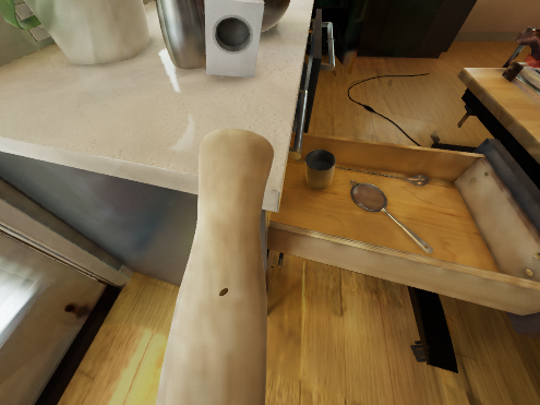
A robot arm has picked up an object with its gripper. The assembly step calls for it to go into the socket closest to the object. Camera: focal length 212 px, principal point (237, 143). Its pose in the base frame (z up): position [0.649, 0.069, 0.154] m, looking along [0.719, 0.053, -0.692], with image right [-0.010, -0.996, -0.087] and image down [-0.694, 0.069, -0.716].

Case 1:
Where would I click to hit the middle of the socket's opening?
(232, 35)
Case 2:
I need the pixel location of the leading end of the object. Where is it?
(237, 143)
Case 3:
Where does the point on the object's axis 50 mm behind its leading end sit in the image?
(229, 228)
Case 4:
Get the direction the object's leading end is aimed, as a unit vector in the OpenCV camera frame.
[0.08, -0.86, 0.51]
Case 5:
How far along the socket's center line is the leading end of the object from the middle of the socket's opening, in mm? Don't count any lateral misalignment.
Hard to tell from this far: probably 195 to 228 mm. A closer look would help.
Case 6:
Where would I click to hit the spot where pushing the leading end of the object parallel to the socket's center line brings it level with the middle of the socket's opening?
(237, 36)
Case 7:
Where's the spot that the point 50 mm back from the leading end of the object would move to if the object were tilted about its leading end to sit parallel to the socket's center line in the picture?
(237, 219)
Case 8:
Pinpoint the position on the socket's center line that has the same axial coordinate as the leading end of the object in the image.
(226, 142)
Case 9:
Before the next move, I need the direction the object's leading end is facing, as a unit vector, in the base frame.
[0.96, -0.11, 0.26]
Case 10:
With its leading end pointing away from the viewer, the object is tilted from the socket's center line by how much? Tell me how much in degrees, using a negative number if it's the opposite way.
-16
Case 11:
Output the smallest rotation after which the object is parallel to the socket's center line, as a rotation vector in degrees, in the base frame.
[0, 15, 6]
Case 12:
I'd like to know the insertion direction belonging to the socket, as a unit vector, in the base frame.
[1.00, -0.01, 0.00]
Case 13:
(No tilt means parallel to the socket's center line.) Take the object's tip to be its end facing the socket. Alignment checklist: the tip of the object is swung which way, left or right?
right
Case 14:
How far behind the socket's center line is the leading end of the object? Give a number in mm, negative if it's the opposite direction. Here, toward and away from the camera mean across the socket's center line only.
0.5
